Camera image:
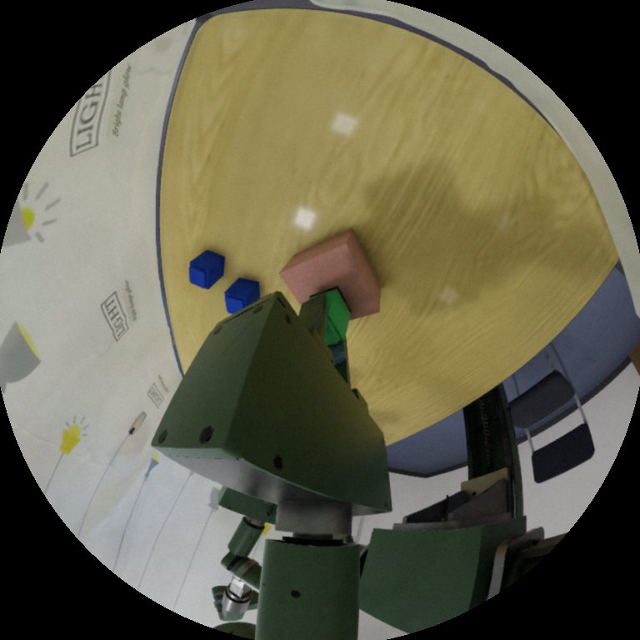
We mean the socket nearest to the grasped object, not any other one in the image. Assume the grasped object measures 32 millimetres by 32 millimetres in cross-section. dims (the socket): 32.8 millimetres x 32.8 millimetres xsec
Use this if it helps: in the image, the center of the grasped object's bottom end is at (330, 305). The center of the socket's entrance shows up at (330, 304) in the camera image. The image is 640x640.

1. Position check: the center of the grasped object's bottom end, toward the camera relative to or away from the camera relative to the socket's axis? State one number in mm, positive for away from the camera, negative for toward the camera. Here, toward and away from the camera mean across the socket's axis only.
1.7
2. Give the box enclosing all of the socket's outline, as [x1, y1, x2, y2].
[309, 285, 352, 320]
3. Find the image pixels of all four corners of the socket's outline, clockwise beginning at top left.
(309, 296), (337, 285), (352, 312), (324, 320)
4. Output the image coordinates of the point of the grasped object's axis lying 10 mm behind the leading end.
(327, 311)
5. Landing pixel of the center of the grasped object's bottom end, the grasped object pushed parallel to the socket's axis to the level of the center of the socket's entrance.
(330, 305)
